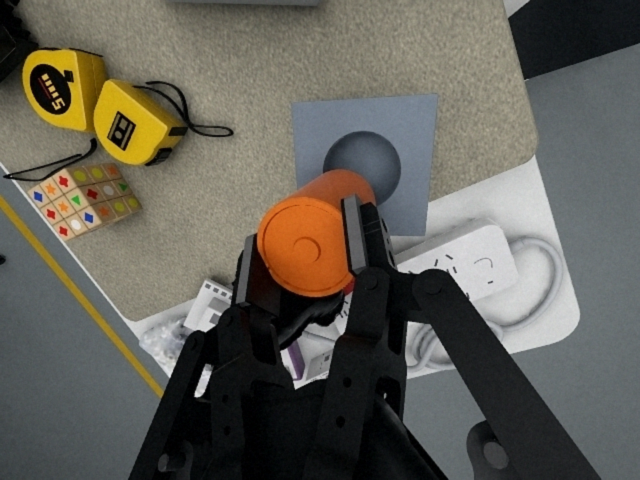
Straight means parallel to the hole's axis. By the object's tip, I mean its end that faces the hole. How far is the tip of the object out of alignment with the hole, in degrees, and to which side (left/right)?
5.5 degrees, right
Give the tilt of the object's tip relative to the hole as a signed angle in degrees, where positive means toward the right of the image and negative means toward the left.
+5.5°
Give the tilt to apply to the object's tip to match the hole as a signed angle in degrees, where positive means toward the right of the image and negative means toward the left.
-5.5°
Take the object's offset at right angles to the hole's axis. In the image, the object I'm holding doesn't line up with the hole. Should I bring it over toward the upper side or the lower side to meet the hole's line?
upper
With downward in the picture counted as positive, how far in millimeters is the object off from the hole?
+21.5 mm
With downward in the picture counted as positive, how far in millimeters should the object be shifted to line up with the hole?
-21.5 mm
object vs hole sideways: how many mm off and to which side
12.9 mm, left
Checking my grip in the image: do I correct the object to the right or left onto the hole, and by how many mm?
Right, 12.9 mm
